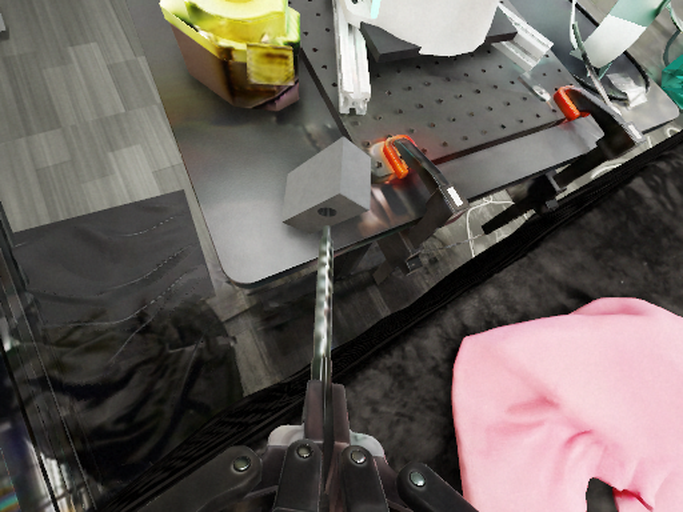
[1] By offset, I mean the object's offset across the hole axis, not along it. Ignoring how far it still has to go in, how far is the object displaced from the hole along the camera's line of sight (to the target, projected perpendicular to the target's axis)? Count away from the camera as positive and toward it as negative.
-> +3.6 mm
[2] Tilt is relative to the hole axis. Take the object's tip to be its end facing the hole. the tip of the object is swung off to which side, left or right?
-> left
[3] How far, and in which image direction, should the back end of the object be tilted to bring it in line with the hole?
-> 2° to the left
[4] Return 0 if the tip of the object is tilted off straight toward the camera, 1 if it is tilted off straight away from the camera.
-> 1
